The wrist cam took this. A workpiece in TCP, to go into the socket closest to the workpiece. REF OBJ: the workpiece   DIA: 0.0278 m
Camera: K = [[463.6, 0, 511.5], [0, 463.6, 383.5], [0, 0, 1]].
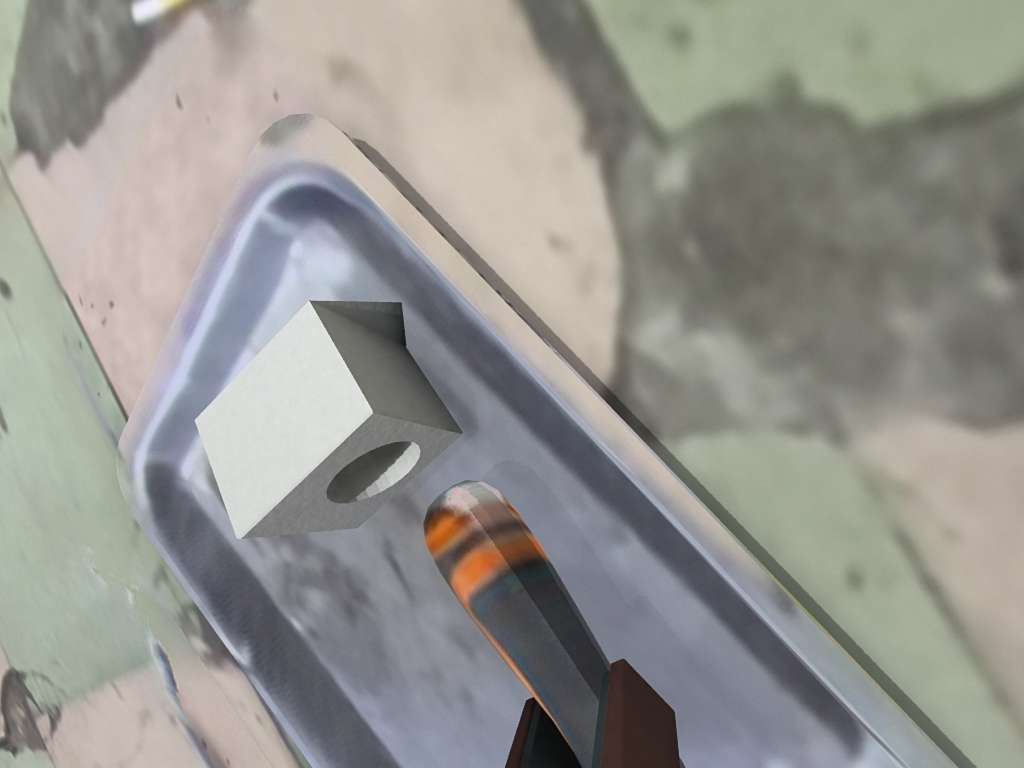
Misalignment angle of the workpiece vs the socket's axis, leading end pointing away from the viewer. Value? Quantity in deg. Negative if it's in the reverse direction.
-14

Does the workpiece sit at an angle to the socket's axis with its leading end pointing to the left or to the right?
Left
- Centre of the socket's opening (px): [375, 473]
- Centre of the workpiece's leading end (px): [445, 491]
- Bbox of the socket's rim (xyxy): [326, 441, 420, 503]
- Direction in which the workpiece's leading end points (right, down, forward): [-0.59, -0.79, 0.18]
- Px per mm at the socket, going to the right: 3.5
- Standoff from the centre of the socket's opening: 16.4 mm
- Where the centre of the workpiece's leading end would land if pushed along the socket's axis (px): [419, 448]
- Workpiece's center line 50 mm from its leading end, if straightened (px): [542, 651]
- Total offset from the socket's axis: 14.8 mm
